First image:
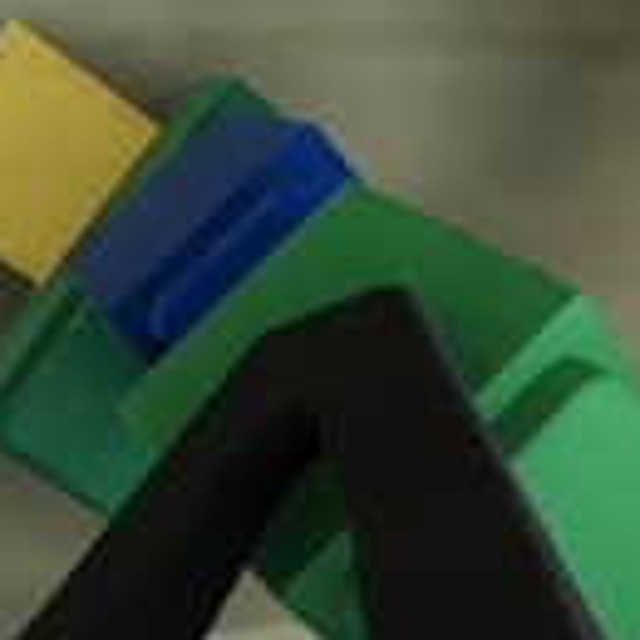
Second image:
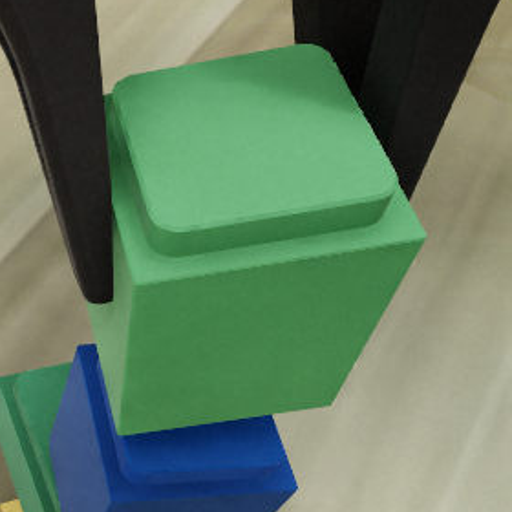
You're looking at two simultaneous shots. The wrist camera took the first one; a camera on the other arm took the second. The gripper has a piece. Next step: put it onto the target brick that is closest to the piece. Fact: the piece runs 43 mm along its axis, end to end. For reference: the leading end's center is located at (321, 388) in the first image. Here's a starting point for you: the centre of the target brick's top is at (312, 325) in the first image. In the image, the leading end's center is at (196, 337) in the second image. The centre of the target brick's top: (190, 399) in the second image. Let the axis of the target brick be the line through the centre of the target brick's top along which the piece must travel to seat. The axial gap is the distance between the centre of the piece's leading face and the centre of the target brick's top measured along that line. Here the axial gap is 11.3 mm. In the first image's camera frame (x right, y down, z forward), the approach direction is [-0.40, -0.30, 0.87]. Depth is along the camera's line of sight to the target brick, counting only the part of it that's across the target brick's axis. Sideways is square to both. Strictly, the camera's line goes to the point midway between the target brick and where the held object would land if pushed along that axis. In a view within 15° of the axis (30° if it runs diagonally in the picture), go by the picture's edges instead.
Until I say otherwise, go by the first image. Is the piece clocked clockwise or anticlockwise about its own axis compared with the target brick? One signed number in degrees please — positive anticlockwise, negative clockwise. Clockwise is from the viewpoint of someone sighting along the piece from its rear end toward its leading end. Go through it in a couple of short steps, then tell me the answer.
Across its leading end, its midline runs from (211, 497) to (429, 282)
Matched to the target brick, that would run from (211, 496) to (430, 282)
So it's rolled about 0°
=> 0
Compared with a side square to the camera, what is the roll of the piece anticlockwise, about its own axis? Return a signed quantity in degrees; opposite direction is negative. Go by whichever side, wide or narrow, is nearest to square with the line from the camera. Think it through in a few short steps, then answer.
Across its leading end, its midline runs from (211, 497) to (429, 282)
Square to the camera, that would run from (224, 507) to (418, 269)
So it's rolled about 7° clockwise
=> -7
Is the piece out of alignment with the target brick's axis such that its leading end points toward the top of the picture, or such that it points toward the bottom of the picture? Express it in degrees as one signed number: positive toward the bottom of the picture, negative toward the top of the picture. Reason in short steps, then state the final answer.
Leading end at (321, 388)
10 mm back along its center line: (366, 425)
If it were straight, that would be at (355, 414)
The difference has a component of 12.3 px toward the bottom of the picture
At about 9.9 px/mm, that's 12.3 / 9.9 = 1.2 mm
Its rear end leans asin(1.2 / 10) = 7° that way, so its leading end points toward the top of the picture
=> -7
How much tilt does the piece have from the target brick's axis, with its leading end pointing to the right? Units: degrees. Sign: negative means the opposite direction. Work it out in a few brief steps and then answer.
Leading end at (321, 388)
10 mm back along its center line: (366, 425)
If it were straight, that would be at (355, 414)
The difference has a component of 11.2 px to the right
At about 9.78 px/mm, that's 11.2 / 9.78 = 1.1 mm
Its rear end leans asin(1.1 / 10) = 6° that way, so its leading end points to the left
=> -6
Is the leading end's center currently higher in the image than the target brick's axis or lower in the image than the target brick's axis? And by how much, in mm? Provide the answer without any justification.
4.0 mm lower
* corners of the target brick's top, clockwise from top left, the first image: (145, 325), (325, 155), (464, 326), (300, 486)
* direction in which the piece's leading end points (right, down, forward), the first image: [-0.50, -0.40, 0.77]
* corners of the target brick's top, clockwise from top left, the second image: (98, 339), (244, 331), (291, 464), (130, 474)
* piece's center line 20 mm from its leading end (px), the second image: (214, 258)
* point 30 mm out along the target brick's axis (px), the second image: (253, 286)
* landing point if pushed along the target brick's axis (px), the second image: (176, 376)
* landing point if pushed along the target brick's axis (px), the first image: (287, 362)
